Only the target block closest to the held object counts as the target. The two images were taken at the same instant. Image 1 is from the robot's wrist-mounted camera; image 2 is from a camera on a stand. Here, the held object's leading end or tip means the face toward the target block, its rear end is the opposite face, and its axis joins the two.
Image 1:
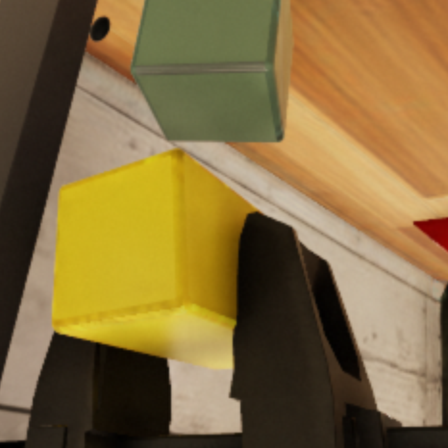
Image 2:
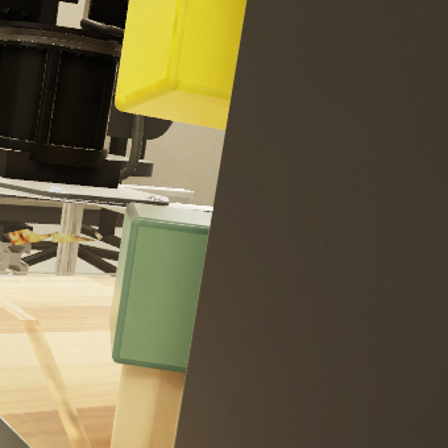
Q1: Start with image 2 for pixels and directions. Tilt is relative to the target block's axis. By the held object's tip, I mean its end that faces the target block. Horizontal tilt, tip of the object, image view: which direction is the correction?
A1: Left
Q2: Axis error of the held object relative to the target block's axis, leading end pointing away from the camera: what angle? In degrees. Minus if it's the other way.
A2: -9.9
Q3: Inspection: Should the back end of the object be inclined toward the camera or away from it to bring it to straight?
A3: The back end should be inclined 9.9° toward the camera.
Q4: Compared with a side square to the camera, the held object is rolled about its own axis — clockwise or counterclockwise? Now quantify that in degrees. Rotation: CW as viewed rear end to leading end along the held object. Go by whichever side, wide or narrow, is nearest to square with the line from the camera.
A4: counterclockwise, 31.6°
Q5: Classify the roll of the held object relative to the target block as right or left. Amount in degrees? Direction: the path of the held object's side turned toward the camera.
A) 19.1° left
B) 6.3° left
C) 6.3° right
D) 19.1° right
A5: D
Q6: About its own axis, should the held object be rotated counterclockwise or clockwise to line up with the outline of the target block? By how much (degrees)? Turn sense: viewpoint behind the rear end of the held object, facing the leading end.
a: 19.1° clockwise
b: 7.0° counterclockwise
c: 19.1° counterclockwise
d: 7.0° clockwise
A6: a
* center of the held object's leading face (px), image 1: [197, 217]
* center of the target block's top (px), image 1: [210, 110]
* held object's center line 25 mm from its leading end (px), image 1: [202, 330]
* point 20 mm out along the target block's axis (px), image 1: [198, 195]
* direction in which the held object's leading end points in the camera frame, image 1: [-0.01, -0.91, 0.41]
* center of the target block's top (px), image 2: [199, 217]
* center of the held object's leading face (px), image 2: [277, 126]
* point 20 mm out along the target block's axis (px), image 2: [214, 120]
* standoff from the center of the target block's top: 20 mm
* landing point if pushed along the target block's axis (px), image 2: [260, 226]
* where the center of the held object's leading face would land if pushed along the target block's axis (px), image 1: [209, 138]
